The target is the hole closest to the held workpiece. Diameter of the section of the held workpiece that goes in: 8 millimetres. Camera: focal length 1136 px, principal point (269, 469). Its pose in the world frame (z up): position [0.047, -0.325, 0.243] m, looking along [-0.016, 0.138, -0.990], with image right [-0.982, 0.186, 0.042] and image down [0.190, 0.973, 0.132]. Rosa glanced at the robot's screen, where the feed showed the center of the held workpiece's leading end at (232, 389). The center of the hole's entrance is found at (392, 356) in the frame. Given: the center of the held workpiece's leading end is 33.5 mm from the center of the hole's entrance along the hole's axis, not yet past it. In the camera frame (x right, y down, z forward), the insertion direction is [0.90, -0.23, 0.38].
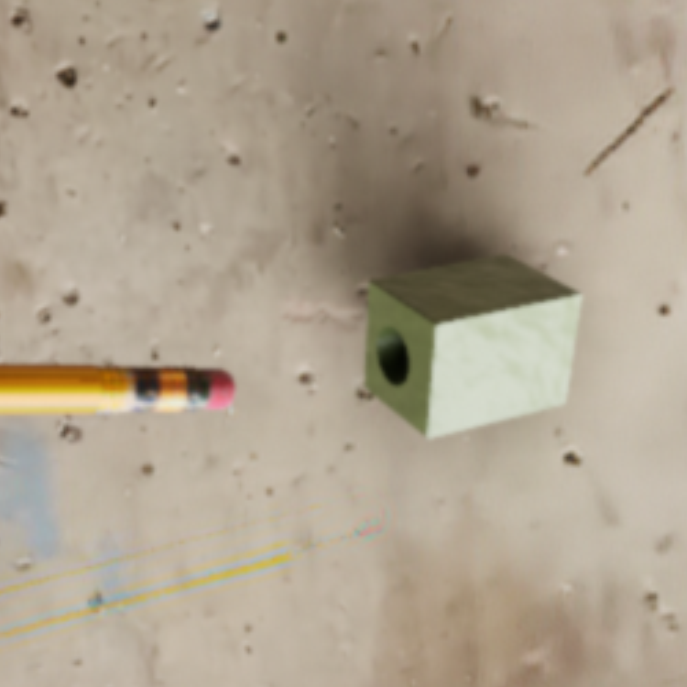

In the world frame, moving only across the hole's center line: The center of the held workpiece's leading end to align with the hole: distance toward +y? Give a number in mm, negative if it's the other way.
0
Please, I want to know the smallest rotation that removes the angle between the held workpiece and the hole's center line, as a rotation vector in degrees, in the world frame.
[-4, 4, 11]
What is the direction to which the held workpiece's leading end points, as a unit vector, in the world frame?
[-0.89, 0.20, -0.42]
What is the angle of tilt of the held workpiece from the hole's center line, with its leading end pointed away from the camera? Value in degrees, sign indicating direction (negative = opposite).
5
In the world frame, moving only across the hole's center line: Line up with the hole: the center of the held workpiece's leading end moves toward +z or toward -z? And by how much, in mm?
0 mm
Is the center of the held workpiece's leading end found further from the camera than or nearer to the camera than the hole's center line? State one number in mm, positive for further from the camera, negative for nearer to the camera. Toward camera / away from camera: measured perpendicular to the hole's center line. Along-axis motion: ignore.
0
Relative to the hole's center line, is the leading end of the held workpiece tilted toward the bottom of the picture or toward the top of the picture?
Down
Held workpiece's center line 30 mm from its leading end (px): (70, 389)
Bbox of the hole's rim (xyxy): [377, 326, 409, 386]
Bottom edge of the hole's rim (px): (398, 386)
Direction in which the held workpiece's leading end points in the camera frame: [0.89, -0.03, 0.46]
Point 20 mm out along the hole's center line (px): (299, 376)
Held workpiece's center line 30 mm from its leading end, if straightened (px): (71, 424)
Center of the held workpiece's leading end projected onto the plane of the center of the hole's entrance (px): (393, 354)
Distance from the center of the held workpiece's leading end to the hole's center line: 0 mm
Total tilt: 12°
